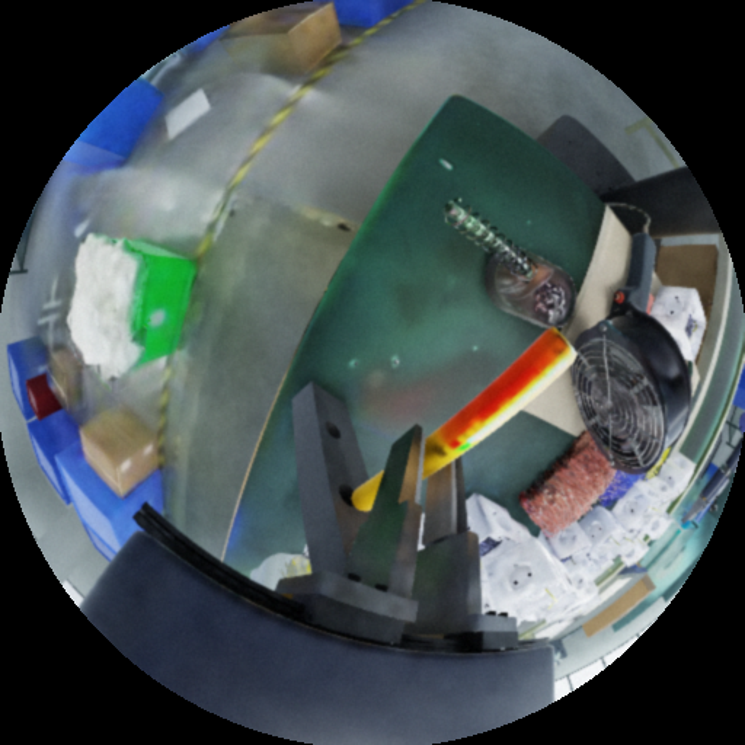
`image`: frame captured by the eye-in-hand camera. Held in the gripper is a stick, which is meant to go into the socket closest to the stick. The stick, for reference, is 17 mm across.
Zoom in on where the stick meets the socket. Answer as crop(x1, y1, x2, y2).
crop(310, 440, 460, 590)
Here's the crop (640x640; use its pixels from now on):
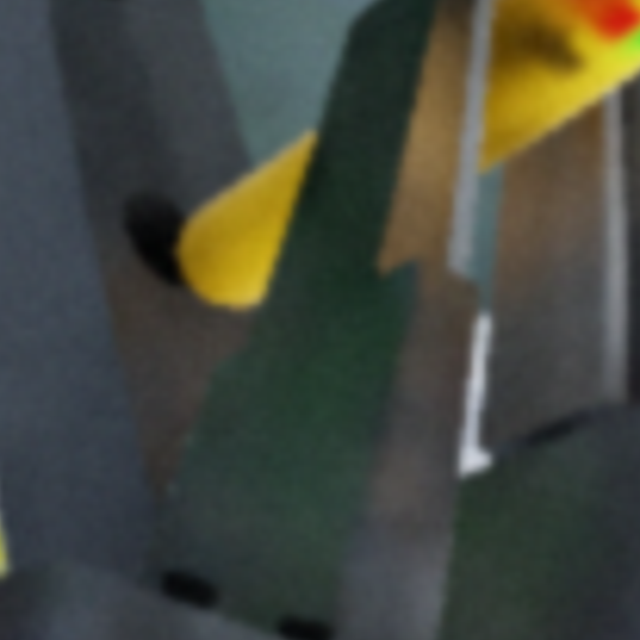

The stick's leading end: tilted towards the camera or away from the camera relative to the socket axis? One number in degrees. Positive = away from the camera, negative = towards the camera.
20
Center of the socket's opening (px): (164, 237)
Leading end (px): (219, 260)
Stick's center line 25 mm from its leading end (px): (314, 202)
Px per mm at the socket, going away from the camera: 3.3
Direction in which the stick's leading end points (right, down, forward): [-0.56, 0.65, 0.51]
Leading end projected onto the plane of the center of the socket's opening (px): (191, 277)
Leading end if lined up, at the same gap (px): (192, 220)
